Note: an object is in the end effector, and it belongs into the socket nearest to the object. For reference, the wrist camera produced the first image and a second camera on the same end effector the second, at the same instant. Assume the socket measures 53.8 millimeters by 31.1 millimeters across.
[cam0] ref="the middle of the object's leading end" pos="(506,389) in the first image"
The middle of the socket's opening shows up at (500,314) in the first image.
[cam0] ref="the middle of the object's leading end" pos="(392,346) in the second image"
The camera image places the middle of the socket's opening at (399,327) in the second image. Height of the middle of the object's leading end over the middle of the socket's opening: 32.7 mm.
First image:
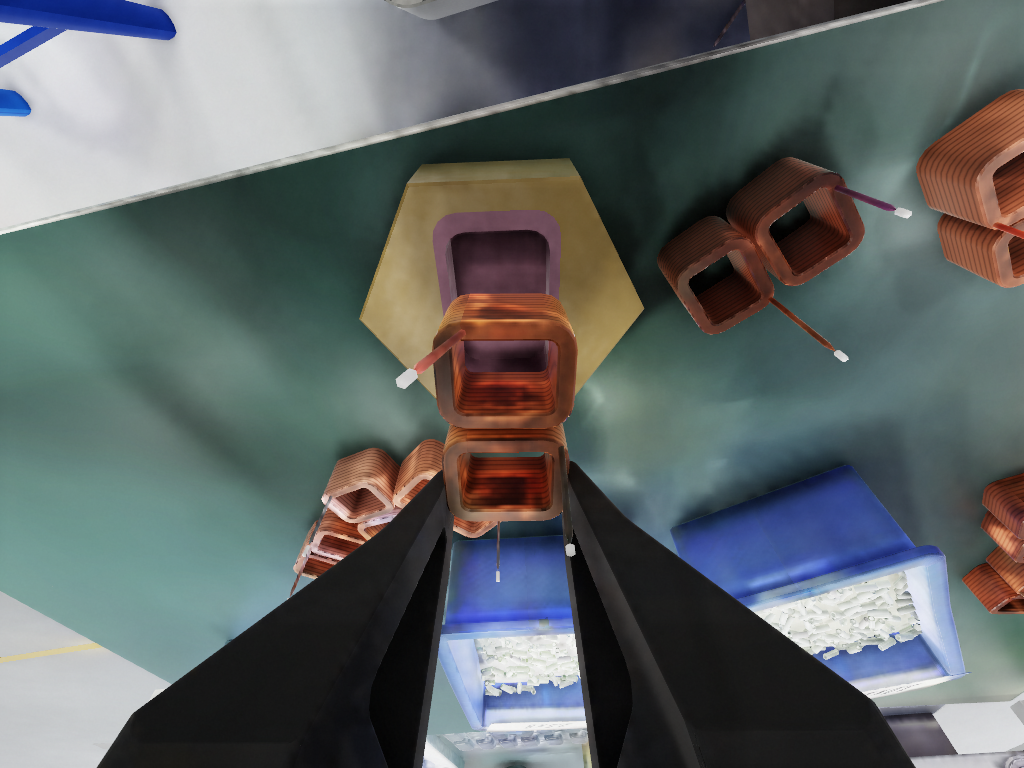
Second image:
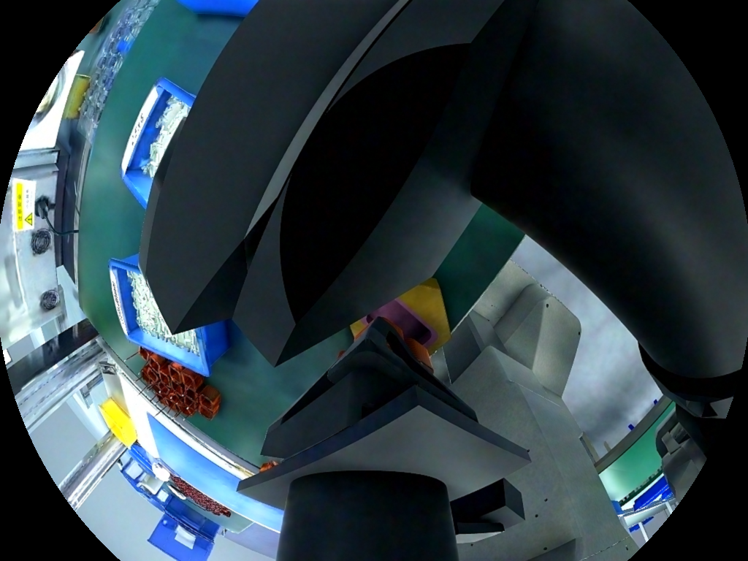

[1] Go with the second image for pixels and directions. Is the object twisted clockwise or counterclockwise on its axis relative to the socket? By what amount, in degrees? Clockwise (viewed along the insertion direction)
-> 1.9 degrees clockwise
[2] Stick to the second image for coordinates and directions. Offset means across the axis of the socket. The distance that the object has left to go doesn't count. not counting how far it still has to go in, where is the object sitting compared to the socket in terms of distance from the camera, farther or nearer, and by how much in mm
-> nearer, 2.1 mm
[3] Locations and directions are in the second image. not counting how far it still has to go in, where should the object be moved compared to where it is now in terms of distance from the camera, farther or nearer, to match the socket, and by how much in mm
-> farther, 2.1 mm
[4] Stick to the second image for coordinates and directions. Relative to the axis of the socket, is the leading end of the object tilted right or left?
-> left
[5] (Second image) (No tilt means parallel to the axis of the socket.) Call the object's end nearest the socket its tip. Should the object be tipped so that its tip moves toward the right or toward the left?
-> Its tip should move toward the right.
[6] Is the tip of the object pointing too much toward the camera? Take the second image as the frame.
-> Yes
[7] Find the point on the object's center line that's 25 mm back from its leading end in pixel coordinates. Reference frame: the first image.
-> (505,441)
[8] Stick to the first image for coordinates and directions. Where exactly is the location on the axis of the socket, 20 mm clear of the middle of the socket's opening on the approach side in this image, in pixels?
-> (500,347)
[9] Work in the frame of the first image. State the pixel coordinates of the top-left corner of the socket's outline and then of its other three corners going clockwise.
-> (442,233), (550,228), (547,379), (462,381)
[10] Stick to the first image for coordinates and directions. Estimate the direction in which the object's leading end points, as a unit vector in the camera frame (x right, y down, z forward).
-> [0.00, -0.45, 0.90]
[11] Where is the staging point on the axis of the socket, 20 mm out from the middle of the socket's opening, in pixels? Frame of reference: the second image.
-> (399,339)
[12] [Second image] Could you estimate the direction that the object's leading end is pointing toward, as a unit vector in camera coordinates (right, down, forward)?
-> [-0.05, -0.44, 0.90]
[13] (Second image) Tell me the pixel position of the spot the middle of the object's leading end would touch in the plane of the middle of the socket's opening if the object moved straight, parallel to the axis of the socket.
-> (393,324)
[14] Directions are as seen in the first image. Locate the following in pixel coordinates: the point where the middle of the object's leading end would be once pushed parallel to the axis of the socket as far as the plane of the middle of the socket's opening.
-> (506,328)
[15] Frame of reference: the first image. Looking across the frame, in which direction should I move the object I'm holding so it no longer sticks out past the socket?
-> To the left.
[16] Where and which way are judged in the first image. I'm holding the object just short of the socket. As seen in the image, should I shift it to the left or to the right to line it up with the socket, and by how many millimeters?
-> To the left, 2.0 mm
